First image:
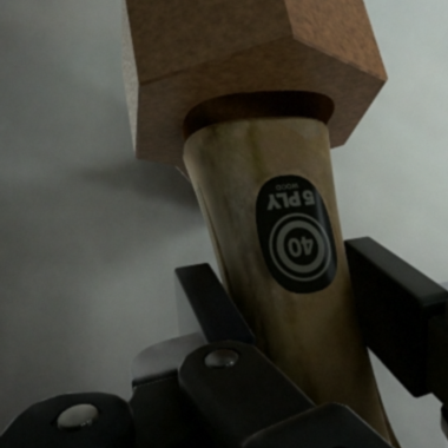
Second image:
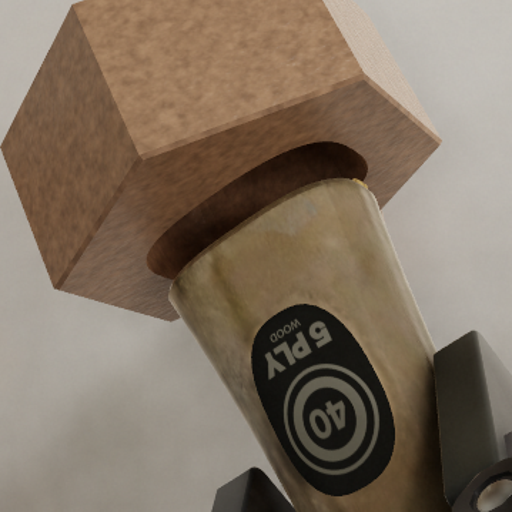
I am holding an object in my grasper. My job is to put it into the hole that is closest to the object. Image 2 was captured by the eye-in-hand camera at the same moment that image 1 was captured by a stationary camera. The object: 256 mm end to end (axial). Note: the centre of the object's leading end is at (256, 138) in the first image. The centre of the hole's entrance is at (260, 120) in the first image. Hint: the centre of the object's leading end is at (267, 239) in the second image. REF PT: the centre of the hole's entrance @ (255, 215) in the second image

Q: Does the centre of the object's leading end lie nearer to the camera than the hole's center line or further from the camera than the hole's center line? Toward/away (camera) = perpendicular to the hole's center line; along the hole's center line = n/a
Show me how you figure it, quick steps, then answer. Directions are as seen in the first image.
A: The first image: leading end at (256, 138), hole at (260, 120)
The second image: leading end at (267, 239), hole at (255, 215)
Let g be the gap along the axis, d the offset away from the first image's camera, and s the offset to the right in the first image
s ≈ -1.8 mm
In the first image it looks 3.8 mm out along the axis: 0.88 g + 0.48 d = 3.8
In the second image it looks 0.0 mm across the axis (right is positive): 0.58 d + 0.81 s = 0.0
Solving: g = 2.9 mm, d = 2.5 mm
=> Further
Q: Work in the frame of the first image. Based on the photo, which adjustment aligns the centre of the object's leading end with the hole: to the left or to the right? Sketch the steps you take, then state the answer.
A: Leading end at (256, 138), hole at (260, 120)
Gap along the axis ≈ 3.0 mm
Pushed straight in, it lands at (254, 127)
Its miss has a component of 7.8 px to the left
Scale that way ≈ 4.25 px/mm
Offset = 7.8 / 4.25 = 1.8 mm
=> Right
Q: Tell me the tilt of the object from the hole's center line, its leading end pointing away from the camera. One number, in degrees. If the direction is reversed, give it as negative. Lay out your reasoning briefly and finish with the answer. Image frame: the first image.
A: If it were straight, the object would be seen about 63° from end-on
It's seen about 64° from end-on
Its back end leans 64 - 63 = 1° further from the camera, so its leading end points nearer to the camera
=> -1
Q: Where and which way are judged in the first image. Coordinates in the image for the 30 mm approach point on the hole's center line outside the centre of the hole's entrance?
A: (288, 238)
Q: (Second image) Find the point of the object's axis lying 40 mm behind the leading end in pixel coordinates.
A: (385, 482)
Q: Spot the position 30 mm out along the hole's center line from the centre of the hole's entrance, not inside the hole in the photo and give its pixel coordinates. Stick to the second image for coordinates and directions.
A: (341, 391)
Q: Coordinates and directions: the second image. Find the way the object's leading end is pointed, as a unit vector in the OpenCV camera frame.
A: [-0.40, -0.82, 0.41]
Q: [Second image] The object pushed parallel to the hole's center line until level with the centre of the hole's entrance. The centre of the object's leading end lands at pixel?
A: (259, 223)
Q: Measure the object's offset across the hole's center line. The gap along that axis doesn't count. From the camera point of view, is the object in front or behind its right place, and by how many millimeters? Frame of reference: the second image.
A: Behind, 3.1 mm
